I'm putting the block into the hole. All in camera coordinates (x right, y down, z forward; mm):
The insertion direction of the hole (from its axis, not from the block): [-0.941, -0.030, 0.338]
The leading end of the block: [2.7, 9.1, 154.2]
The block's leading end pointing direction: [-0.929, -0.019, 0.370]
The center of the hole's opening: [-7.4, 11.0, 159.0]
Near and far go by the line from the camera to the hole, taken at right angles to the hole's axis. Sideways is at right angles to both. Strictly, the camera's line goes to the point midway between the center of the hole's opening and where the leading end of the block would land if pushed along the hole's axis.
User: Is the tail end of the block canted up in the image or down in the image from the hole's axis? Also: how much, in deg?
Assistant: 0 degrees
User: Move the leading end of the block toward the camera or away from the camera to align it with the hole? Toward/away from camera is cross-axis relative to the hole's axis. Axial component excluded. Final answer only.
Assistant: away
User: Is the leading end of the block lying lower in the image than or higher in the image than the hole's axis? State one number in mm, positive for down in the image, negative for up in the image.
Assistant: -2.2
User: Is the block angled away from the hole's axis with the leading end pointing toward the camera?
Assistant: no
